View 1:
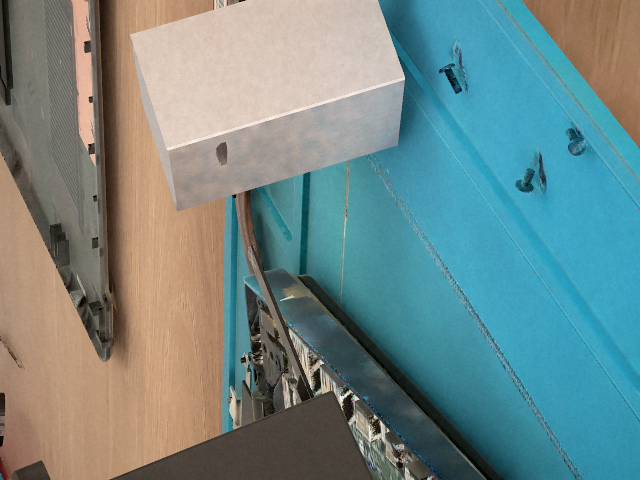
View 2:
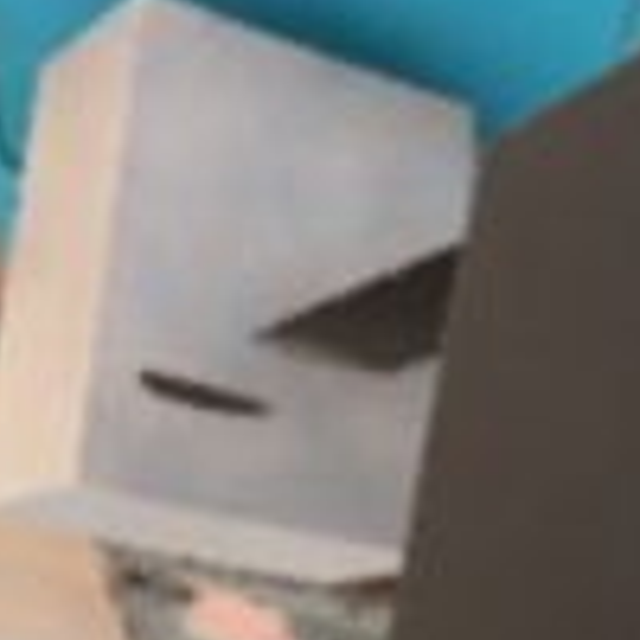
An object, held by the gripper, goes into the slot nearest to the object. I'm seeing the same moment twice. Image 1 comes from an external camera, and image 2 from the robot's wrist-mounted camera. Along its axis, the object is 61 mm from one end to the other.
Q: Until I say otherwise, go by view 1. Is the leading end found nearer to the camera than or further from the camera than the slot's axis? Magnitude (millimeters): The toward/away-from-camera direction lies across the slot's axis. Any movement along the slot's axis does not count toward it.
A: 1.8 mm nearer
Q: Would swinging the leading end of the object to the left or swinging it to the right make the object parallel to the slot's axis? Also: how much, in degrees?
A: 3° right
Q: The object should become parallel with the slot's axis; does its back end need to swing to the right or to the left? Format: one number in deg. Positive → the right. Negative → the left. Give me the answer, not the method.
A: -3
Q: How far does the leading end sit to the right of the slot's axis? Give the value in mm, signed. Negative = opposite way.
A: -0.7
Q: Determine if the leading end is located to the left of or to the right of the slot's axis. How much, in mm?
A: 0.7 mm left
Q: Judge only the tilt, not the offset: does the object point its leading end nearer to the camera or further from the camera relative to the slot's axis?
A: Nearer
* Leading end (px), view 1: (250, 250)
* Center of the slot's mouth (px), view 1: (221, 154)
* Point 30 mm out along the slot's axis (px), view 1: (260, 271)
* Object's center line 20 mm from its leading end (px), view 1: (281, 330)
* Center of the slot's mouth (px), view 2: (207, 398)
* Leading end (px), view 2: (312, 360)
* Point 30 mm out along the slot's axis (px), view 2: (357, 345)
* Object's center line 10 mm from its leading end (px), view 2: (377, 334)
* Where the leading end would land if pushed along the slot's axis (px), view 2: (191, 402)
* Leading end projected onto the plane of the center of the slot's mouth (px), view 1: (218, 153)
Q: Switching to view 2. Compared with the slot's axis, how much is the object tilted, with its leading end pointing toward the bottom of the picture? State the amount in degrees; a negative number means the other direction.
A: 1
